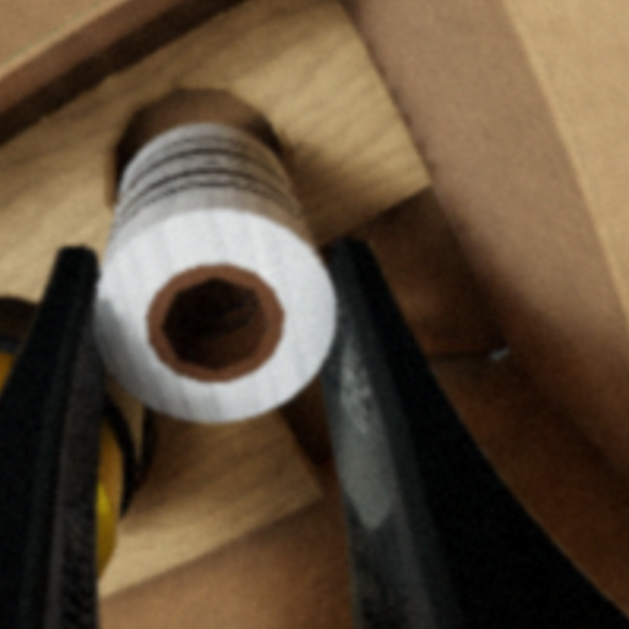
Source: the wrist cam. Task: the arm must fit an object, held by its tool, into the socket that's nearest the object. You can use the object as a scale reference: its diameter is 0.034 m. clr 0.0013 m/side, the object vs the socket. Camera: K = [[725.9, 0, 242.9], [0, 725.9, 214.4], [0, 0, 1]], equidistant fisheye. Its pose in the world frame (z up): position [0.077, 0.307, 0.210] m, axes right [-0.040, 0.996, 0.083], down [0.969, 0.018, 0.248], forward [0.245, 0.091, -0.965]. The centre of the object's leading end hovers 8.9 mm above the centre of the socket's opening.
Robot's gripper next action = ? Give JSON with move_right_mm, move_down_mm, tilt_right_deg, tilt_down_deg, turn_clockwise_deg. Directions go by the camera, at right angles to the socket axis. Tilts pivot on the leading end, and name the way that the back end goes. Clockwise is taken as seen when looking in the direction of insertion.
{"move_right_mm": -0.8, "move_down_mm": -4.3, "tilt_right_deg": 0, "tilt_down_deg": -7, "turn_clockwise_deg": 0}
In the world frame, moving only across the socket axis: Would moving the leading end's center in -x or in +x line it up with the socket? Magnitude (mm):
-x, 4.3 mm
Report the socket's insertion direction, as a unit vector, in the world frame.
[0.00, 0.00, -1.00]
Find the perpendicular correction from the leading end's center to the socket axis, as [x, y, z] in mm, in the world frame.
[-4.3, -1.0, 0.0]
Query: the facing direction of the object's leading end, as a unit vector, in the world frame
[-0.12, 0.00, -0.99]
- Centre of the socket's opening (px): (199, 177)
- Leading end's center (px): (205, 207)
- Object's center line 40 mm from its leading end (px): (213, 305)
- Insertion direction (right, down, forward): [-0.08, -0.25, 0.97]
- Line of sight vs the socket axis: 11°
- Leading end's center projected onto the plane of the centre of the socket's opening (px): (203, 197)
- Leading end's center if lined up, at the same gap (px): (200, 186)
